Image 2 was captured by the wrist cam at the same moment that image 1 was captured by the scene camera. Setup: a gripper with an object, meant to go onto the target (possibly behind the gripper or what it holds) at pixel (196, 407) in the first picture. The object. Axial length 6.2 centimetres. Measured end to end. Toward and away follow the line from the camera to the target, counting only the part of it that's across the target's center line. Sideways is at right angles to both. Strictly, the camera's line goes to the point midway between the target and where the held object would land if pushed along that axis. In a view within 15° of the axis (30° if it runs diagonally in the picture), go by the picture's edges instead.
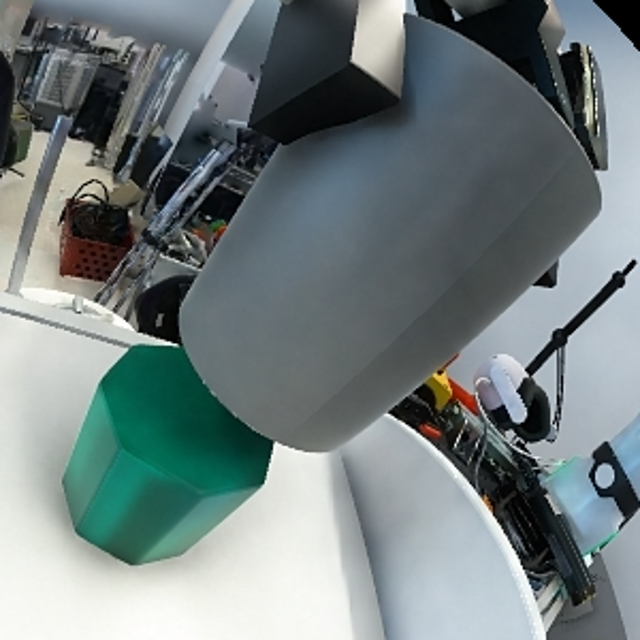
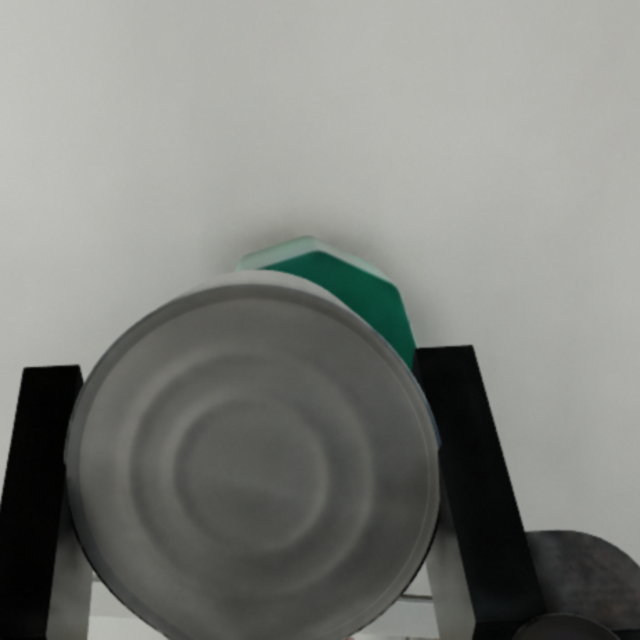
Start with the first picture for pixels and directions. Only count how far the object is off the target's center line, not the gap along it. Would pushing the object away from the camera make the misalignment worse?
Yes

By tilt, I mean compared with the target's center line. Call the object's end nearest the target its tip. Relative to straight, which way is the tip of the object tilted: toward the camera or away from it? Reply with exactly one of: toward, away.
away

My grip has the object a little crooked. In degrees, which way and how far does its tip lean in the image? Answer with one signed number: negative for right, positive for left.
3°

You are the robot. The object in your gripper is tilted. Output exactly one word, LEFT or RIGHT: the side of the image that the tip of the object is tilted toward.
LEFT

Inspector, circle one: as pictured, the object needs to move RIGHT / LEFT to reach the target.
Left

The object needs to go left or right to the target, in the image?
Left

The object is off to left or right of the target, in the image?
Right
